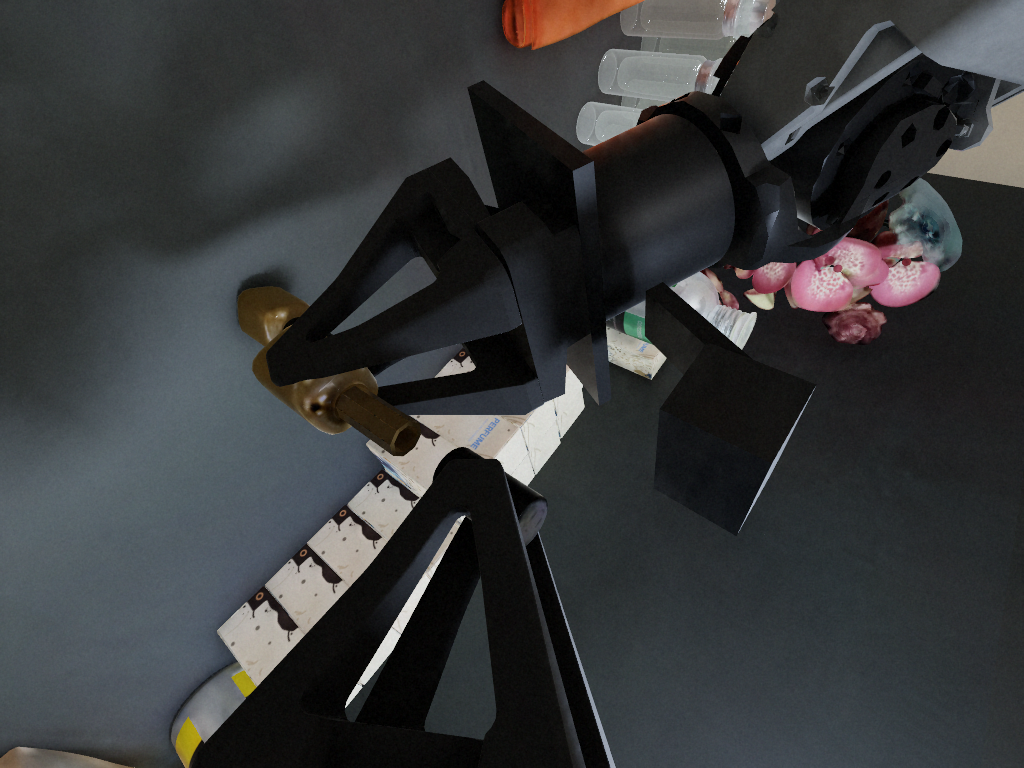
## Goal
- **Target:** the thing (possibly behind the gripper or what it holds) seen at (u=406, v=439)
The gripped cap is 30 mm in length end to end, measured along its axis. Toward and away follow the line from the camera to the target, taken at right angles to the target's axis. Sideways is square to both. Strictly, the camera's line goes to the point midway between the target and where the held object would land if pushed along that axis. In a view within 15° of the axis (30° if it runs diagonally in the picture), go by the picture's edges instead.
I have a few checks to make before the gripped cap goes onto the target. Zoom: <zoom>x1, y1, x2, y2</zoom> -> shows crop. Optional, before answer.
<zoom>370, 340, 590, 560</zoom>
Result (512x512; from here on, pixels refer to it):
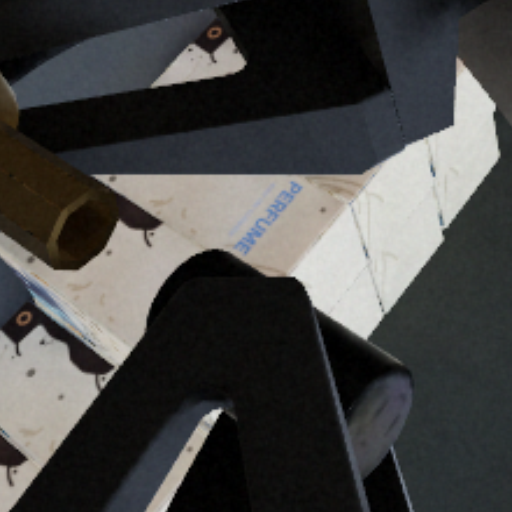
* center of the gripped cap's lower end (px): [189, 303]
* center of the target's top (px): [84, 231]
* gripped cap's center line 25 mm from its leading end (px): [342, 409]
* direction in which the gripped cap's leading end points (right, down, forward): [-0.75, -0.38, 0.54]
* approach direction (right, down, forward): [-0.77, -0.40, 0.49]
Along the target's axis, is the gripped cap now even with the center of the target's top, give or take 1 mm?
no
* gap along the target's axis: 14.6 mm
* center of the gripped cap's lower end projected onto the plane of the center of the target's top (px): [110, 248]
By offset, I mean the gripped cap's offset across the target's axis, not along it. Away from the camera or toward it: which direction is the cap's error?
Away from the camera.
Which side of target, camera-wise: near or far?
Far.
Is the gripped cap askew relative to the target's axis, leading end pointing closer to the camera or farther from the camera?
farther
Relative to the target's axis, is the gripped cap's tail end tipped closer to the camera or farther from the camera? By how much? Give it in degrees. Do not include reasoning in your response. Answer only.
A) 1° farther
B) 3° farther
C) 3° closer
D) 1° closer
C
